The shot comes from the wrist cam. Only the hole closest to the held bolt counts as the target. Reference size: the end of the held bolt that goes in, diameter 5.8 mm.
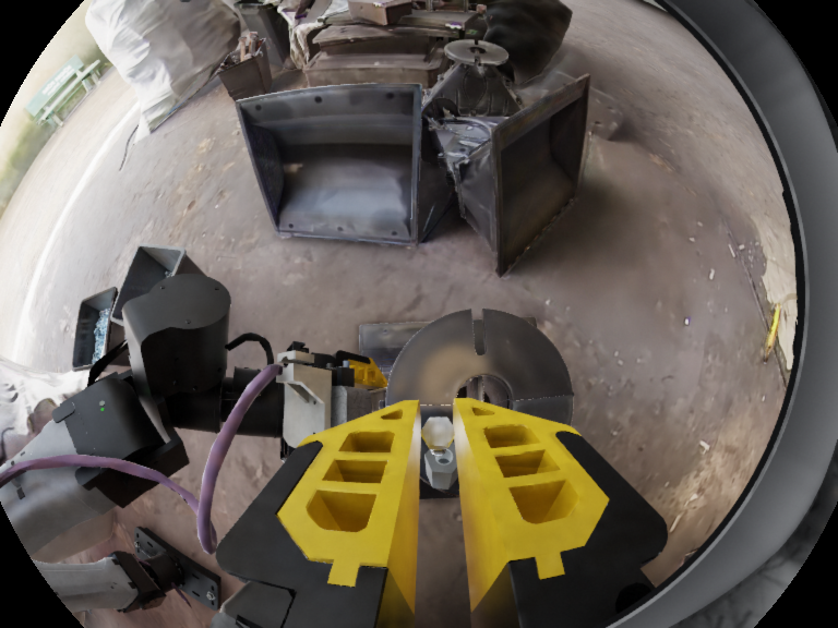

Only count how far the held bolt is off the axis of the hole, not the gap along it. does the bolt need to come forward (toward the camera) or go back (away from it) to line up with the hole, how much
back, 2.4 mm

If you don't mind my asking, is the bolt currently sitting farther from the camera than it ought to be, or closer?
closer

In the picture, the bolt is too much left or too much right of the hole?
Too much left

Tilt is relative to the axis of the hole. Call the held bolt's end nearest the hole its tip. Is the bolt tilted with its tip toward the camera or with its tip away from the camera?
It's tilted 3° with its tip away from the camera.

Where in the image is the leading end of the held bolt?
[438, 449]

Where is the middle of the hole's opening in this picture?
[444, 456]

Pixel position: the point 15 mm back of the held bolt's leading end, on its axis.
[438, 439]

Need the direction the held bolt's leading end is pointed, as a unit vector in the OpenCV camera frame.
[0.05, 0.63, 0.78]

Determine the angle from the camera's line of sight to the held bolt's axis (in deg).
14°

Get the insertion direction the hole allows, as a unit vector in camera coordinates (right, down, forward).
[0.04, 0.67, 0.74]

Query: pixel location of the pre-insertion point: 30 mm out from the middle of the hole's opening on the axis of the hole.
[446, 433]

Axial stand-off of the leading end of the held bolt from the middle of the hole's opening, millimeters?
17.4 mm

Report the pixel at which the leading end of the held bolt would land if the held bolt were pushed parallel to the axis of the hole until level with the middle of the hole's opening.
[437, 461]

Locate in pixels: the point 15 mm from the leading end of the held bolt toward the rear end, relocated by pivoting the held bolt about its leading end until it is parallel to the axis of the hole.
[438, 436]

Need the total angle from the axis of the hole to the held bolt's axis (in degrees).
3°
